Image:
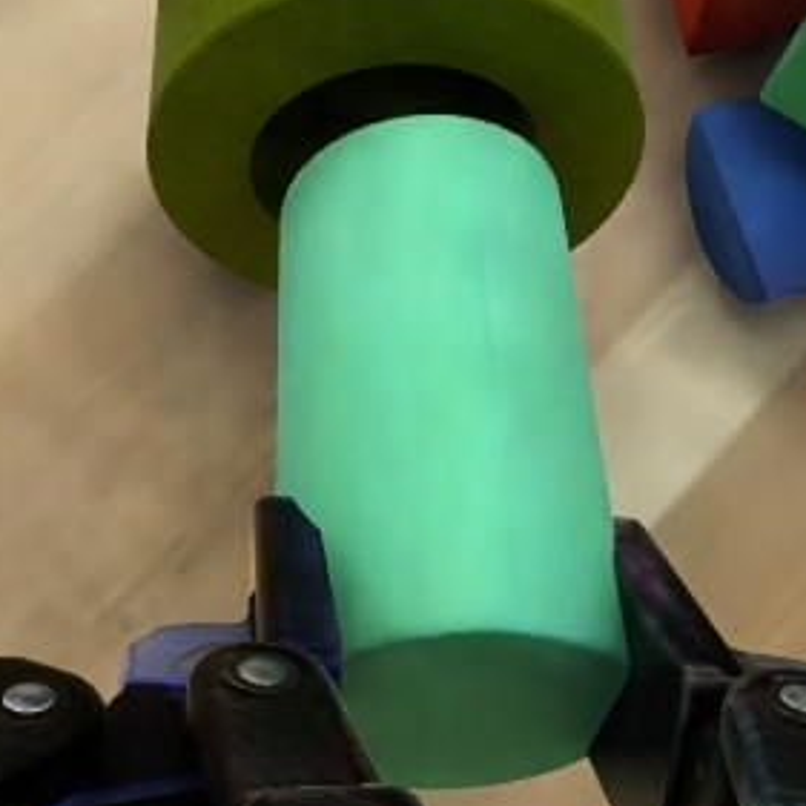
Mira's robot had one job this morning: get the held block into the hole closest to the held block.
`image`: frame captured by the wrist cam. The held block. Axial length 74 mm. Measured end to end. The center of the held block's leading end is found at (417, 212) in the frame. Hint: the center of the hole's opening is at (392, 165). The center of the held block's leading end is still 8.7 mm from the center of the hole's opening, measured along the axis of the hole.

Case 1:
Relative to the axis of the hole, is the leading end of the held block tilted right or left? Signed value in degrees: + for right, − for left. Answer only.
-1
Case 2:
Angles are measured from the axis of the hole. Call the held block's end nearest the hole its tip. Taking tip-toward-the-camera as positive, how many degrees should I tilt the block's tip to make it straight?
6 degrees
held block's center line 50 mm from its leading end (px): (442, 524)
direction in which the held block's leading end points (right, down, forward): [0.02, -0.76, 0.65]
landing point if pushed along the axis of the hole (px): (414, 164)
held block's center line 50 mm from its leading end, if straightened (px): (438, 547)
